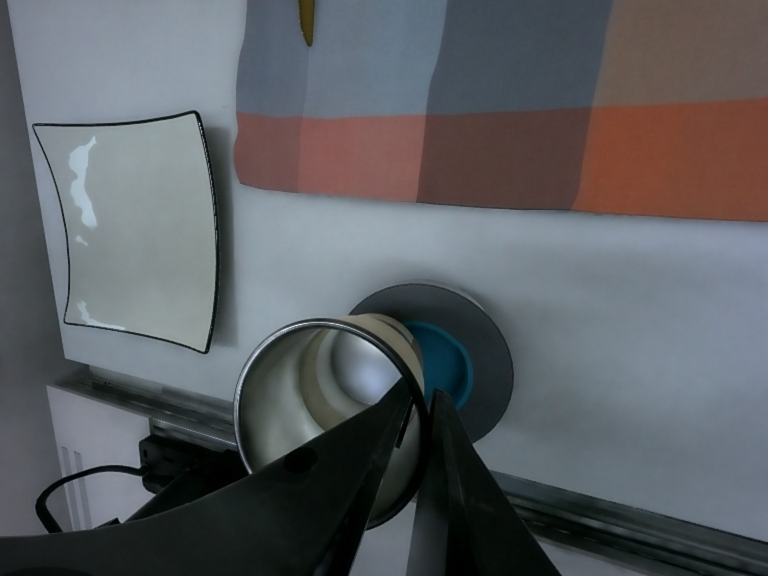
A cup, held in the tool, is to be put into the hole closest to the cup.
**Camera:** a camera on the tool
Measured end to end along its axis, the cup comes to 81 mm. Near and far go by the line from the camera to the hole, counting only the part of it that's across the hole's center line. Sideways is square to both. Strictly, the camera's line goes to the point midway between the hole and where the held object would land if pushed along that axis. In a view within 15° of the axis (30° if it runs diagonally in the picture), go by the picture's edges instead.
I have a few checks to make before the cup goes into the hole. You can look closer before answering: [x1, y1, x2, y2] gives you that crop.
[260, 270, 520, 530]
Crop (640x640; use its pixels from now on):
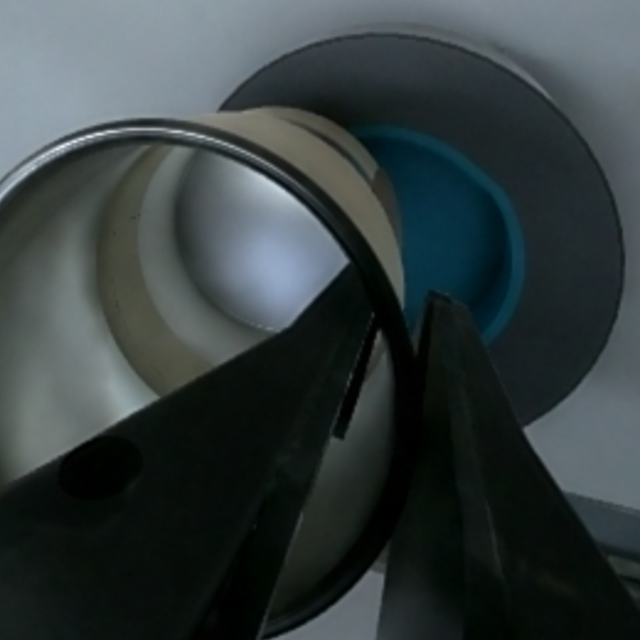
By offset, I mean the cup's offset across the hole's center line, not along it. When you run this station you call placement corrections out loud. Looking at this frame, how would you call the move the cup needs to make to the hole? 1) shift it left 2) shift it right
2
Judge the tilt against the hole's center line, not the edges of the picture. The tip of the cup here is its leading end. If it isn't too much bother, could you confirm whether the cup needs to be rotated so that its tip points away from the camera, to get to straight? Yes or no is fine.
No
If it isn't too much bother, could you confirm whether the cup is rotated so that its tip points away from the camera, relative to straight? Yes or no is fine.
Yes
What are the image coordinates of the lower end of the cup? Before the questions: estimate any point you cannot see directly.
[280, 221]
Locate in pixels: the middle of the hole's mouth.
[382, 251]
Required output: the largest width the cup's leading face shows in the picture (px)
227
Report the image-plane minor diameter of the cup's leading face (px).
210
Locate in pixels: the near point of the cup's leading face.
[322, 119]
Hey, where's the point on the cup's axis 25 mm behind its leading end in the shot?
[256, 251]
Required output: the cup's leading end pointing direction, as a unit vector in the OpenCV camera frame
[0.20, 0.01, 0.98]
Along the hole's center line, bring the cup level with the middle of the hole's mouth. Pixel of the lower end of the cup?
[285, 213]
